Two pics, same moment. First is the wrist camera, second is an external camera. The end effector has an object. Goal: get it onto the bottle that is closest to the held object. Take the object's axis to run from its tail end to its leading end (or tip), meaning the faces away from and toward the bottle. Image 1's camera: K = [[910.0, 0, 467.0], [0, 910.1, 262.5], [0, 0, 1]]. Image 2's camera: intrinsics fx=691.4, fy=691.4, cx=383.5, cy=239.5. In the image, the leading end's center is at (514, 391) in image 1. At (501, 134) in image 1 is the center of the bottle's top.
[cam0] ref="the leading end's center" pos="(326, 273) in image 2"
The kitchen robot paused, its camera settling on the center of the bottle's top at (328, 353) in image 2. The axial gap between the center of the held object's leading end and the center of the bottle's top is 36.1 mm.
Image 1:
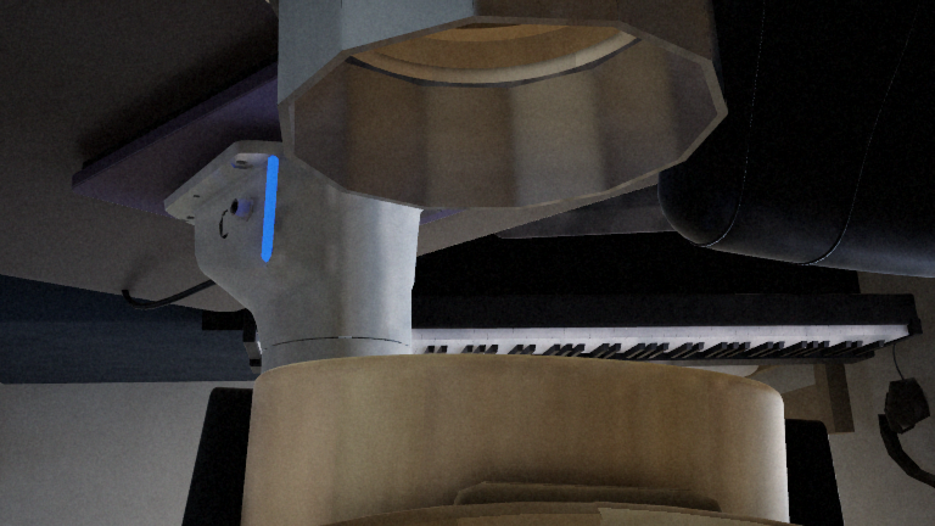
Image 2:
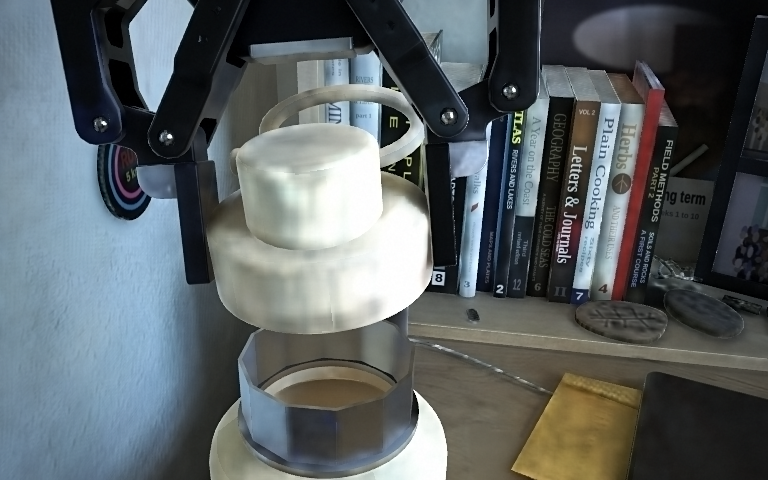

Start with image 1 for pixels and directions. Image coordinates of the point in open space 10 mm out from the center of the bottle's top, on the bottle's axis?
(505, 199)
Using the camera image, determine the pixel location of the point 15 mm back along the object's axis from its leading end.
(511, 503)
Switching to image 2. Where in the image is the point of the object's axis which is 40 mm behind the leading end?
(313, 159)
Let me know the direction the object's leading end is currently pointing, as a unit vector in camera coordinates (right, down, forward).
[0.06, 0.88, 0.47]
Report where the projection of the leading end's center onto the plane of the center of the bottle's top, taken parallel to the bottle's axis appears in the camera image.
(328, 363)
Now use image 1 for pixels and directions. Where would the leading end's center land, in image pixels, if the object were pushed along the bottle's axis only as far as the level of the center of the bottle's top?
(500, 150)
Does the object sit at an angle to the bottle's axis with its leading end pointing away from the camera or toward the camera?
Toward
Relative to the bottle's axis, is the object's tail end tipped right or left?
Left
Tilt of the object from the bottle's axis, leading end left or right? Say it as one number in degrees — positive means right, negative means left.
5
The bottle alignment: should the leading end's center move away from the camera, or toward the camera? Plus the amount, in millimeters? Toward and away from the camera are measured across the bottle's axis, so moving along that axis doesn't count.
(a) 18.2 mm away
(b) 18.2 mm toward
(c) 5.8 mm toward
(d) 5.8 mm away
c
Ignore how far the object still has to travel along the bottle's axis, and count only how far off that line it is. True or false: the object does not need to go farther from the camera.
True
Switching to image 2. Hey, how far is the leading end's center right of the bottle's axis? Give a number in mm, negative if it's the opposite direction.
-0.3
